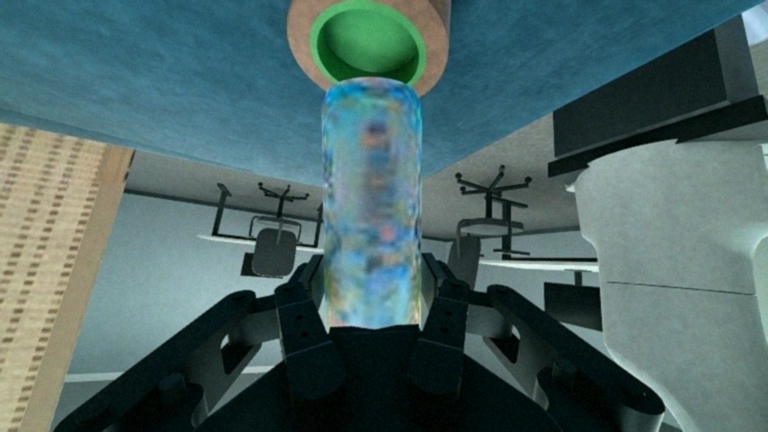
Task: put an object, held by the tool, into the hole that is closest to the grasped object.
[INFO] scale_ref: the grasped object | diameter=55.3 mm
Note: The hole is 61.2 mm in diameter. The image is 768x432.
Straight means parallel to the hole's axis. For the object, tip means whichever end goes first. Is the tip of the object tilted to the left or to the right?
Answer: The tip is tilted to the left.
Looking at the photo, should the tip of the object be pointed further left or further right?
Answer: It should be pointed further right.
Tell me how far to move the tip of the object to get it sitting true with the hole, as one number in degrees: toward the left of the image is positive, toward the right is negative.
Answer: -8°
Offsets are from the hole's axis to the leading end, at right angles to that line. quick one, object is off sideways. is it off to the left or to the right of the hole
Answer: to the right
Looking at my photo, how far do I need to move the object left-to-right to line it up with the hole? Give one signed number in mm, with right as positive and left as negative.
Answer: -5 mm
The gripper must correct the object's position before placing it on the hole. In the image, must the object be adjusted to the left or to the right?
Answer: To the left
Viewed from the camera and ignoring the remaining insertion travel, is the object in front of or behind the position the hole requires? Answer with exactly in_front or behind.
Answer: in_front
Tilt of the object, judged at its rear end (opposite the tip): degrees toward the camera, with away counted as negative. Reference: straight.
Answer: -14°
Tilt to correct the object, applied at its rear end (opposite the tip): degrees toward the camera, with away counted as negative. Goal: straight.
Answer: 14°
